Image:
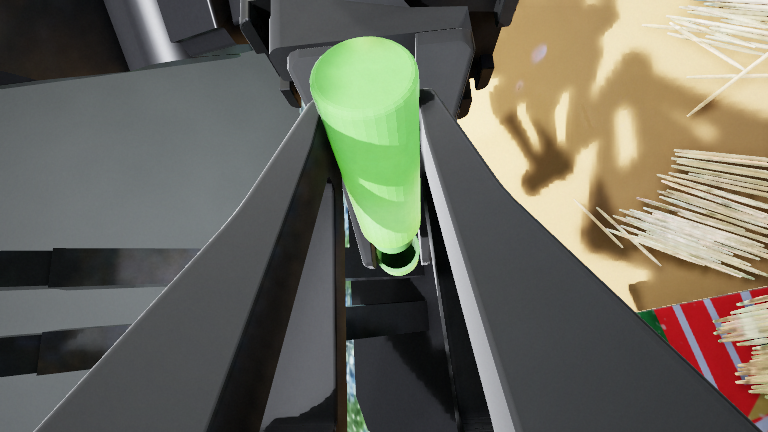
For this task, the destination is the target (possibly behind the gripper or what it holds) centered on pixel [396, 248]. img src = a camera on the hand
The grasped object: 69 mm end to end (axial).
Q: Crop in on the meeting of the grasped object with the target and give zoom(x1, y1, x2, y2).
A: zoom(270, 100, 470, 300)
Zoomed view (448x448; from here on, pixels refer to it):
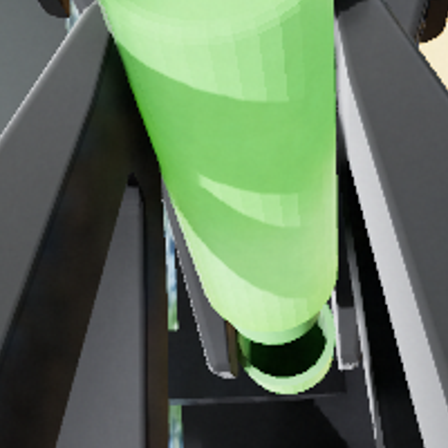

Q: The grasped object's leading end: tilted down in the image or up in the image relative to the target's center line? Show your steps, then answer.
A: Leading end at (273, 298)
50 mm back along its center line: (235, 88)
If it were straight, that would be at (246, 202)
The difference has a component of 119.8 px up in the image
At about 10.13 px/mm, that's 119.8 / 10.13 = 11.8 mm
Its rear end leans asin(11.8 / 50) = 14° that way, so its leading end points down in the image
So: Down

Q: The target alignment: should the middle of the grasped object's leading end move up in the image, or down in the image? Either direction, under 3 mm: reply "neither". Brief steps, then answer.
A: Leading end at (273, 298), target at (282, 333)
Gap along the axis ≈ 25.9 mm
Pushed straight in, it lands at (281, 323)
Its miss has a component of 9.9 px up in the image
Scale that way ≈ 5.51 px/mm
Offset = 9.9 / 5.51 = 1.8 mm
So: neither

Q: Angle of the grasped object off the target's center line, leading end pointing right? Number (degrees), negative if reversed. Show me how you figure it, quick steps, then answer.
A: Leading end at (273, 298)
50 mm back along its center line: (235, 88)
If it were straight, that would be at (246, 202)
The difference has a component of 12.7 px left
At about 10.69 px/mm, that's 12.7 / 10.69 = 1.2 mm
Its rear end leans asin(1.2 / 50) = 1° that way, so its leading end points right
So: 1

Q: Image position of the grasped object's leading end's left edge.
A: (224, 299)

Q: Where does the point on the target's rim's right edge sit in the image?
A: (328, 332)

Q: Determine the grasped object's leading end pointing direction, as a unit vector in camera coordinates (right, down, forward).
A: [0.09, 0.44, 0.89]

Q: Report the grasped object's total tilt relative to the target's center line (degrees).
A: 14 degrees
